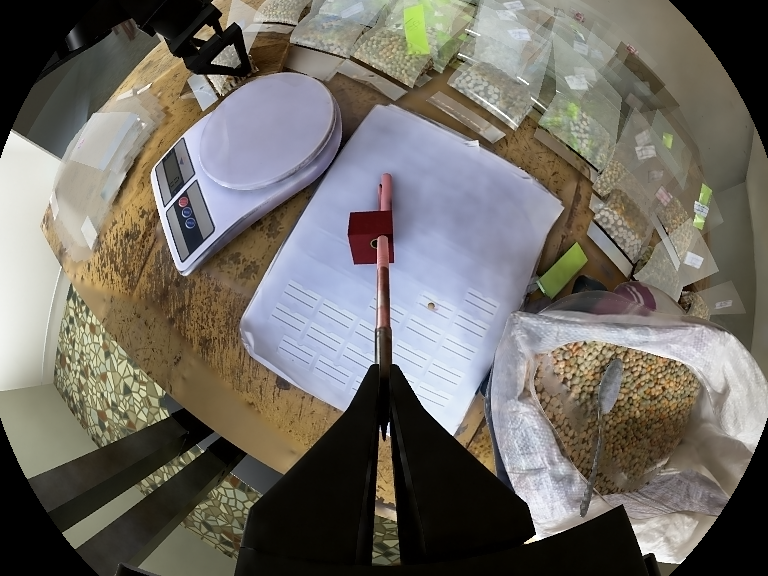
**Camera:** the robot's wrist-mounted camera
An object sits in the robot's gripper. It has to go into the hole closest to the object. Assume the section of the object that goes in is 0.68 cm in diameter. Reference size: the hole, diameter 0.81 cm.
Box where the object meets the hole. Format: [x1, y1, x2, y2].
[320, 200, 420, 300]
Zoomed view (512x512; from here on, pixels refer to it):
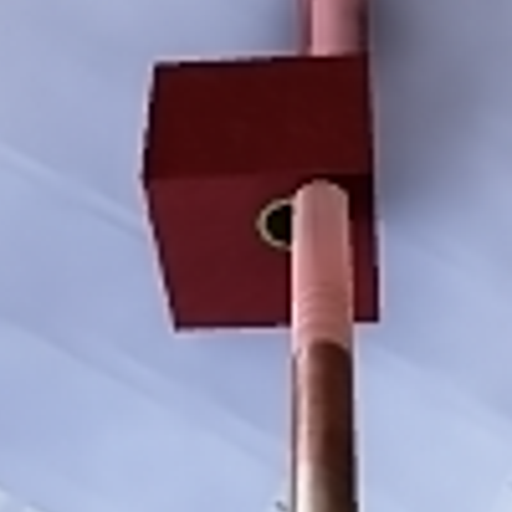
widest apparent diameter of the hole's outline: 63 px
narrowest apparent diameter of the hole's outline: 42 px
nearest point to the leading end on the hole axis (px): (295, 231)
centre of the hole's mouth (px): (295, 224)

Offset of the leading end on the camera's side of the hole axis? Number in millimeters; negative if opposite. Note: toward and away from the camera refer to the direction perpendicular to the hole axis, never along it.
6

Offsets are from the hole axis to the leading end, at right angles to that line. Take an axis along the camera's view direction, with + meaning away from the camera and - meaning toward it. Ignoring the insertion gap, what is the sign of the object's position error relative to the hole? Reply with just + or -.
-
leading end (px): (321, 198)

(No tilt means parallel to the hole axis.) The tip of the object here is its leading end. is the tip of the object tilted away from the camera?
yes
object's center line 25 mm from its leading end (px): (322, 326)
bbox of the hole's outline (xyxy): [264, 202, 326, 245]
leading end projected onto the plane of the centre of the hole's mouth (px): (321, 190)
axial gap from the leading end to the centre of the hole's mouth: 1 mm
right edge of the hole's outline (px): (327, 224)
